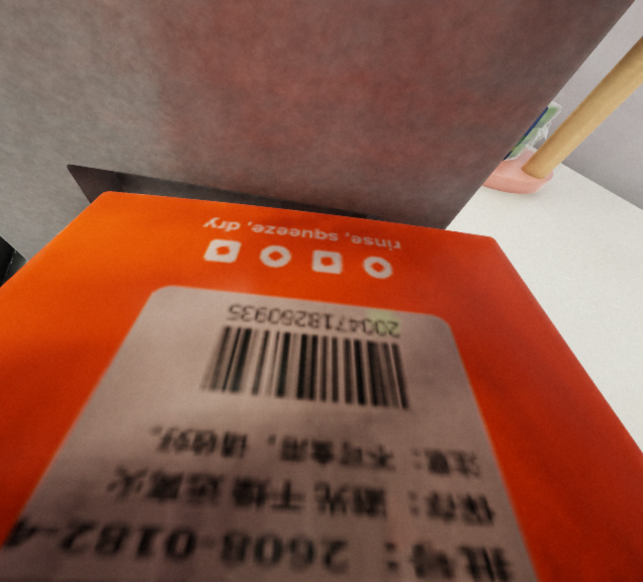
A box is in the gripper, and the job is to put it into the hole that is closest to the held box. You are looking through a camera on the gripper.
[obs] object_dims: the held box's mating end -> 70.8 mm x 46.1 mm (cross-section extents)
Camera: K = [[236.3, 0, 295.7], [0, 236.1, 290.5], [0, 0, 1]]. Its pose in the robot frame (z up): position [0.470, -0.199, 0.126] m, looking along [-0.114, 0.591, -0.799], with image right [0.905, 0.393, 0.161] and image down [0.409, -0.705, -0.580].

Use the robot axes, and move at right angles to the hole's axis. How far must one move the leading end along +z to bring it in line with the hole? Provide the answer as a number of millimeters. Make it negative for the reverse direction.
-7.3
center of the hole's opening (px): (239, 262)
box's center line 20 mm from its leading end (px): (291, 366)
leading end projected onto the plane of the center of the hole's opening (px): (300, 254)
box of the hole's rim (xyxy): [63, 160, 389, 316]
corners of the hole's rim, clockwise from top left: (63, 160), (389, 217), (334, 316), (145, 291)

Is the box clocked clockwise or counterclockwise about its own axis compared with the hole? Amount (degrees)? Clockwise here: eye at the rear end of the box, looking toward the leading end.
2° counterclockwise

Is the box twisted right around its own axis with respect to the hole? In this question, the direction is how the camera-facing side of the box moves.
no

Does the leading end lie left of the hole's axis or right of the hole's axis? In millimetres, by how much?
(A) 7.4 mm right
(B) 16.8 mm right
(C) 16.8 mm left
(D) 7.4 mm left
B

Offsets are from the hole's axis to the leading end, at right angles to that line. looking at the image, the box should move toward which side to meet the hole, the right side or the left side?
the left side
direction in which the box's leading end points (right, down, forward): [0.06, -0.78, 0.62]

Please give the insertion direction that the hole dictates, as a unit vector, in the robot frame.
[-0.34, 0.94, 0.00]

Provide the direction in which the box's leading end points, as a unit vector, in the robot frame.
[-0.33, 0.94, -0.03]
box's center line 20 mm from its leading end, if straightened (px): (291, 367)

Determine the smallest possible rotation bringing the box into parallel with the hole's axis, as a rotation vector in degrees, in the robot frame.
[2, 1, 0]

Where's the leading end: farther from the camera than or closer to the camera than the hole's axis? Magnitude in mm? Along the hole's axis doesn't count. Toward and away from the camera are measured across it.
8.3 mm closer

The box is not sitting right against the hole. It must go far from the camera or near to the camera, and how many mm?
Far from the camera, by 8.3 mm.

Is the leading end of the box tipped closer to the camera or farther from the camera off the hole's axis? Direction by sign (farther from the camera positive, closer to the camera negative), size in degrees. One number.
2

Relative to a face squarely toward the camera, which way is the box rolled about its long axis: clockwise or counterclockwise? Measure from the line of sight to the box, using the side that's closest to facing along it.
clockwise
